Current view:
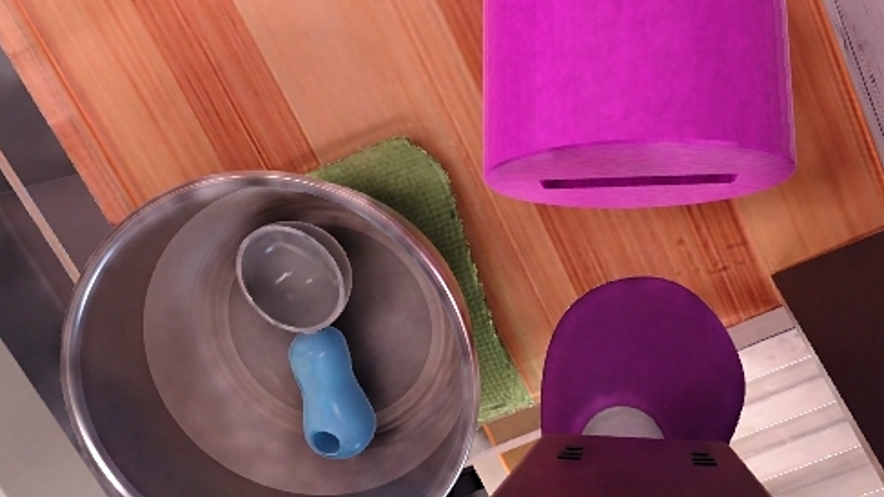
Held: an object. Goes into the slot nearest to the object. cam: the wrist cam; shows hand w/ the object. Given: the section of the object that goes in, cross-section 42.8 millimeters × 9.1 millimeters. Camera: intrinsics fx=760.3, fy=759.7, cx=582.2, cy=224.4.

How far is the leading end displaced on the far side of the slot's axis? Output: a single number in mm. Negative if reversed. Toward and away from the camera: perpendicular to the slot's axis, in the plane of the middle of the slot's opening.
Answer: -4.5
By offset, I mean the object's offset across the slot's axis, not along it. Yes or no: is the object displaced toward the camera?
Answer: Yes
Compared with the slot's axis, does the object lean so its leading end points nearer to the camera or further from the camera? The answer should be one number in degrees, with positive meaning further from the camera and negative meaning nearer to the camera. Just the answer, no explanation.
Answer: 0
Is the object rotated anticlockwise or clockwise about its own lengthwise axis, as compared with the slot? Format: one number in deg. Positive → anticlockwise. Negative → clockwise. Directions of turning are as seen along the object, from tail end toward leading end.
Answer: 0
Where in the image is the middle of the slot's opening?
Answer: (637, 181)
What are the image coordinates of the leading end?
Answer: (641, 276)
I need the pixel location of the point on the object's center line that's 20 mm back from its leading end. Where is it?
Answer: (641, 370)
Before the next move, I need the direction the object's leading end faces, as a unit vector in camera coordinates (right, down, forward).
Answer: [0.01, -0.99, 0.14]
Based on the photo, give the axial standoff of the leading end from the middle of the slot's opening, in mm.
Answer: 22.2
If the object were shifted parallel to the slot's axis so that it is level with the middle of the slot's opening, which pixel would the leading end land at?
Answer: (638, 177)
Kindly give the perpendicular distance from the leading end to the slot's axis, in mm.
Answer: 4.5
